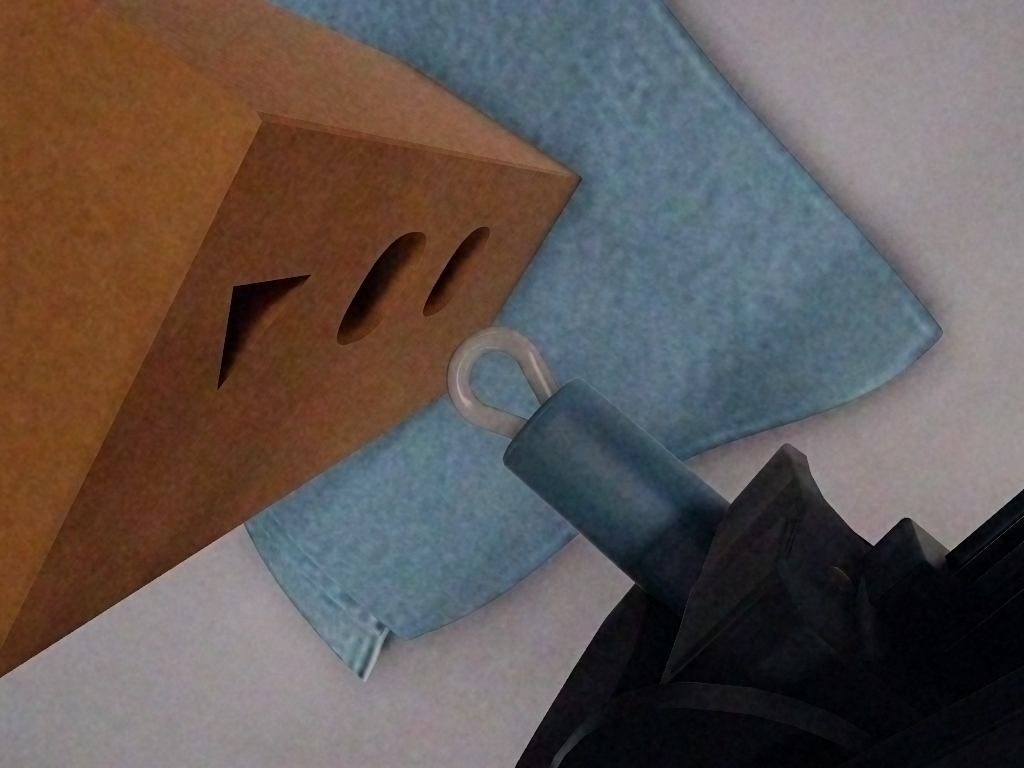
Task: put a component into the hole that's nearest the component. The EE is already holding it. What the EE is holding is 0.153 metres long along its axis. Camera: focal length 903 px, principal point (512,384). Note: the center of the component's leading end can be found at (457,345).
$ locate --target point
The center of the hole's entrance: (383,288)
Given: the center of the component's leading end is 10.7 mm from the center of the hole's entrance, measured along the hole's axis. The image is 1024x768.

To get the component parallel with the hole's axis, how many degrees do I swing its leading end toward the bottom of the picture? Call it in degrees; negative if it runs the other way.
6

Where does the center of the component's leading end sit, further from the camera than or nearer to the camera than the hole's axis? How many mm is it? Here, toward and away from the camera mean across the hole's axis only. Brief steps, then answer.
Leading end at (457,345), hole at (383,288)
Gap along the axis ≈ 10.7 mm
Pushed straight in, it lands at (385,296)
Its miss has a component of 6.4 px further from the camera
Scale that way ≈ 2.24 px/mm
Offset = 6.4 / 2.24 = 2.9 mm
Answer: further, 2.9 mm

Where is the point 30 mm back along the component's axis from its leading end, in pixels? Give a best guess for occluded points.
(649,511)

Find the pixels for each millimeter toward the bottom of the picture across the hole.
8.5

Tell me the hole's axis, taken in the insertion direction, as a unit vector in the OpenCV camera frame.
[-0.82, -0.56, 0.10]

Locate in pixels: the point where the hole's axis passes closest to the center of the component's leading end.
(457,339)

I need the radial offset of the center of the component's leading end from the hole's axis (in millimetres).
2.9 mm

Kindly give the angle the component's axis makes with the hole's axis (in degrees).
6°
